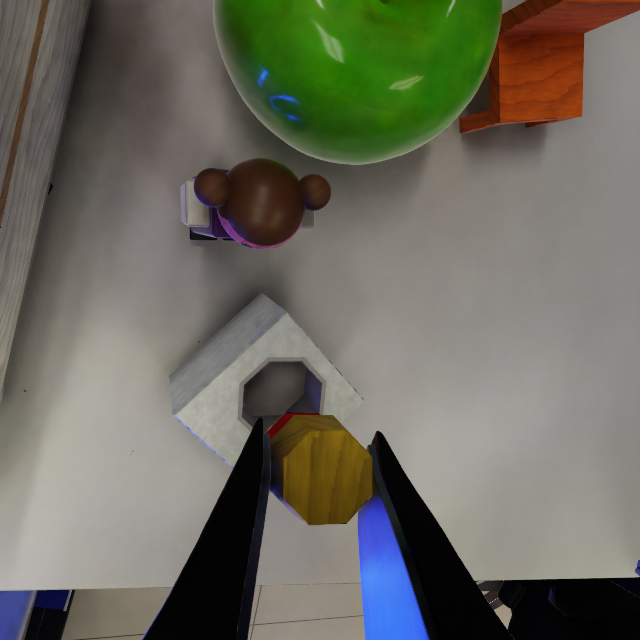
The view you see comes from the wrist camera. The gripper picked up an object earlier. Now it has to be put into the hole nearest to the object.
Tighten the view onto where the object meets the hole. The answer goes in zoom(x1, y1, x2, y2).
zoom(90, 240, 460, 610)
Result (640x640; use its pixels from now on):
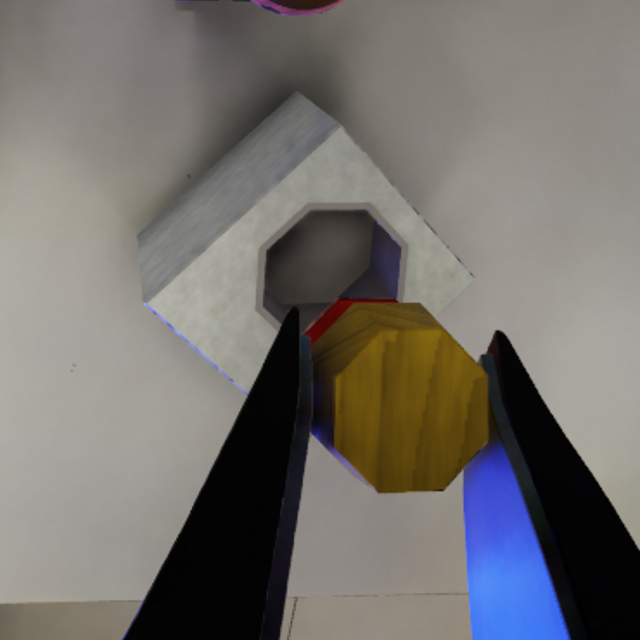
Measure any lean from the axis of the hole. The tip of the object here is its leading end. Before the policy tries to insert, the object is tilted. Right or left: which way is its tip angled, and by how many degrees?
Right, 6 degrees
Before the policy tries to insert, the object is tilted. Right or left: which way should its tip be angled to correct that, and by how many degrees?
Left, 6 degrees
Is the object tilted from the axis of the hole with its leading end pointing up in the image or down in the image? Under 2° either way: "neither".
down
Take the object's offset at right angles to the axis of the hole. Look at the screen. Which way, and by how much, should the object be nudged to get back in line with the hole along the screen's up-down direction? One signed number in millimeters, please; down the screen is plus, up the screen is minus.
-1.7 mm
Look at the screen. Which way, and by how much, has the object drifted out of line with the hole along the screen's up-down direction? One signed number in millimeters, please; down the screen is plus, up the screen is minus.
+1.7 mm
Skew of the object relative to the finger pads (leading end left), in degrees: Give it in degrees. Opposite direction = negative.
0
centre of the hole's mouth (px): [333, 276]
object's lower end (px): [362, 365]
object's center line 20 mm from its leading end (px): [385, 386]
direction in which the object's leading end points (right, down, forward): [-0.20, 0.13, 0.97]
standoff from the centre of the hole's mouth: 33.3 mm
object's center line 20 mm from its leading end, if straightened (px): [403, 433]
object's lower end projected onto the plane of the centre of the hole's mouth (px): [315, 287]
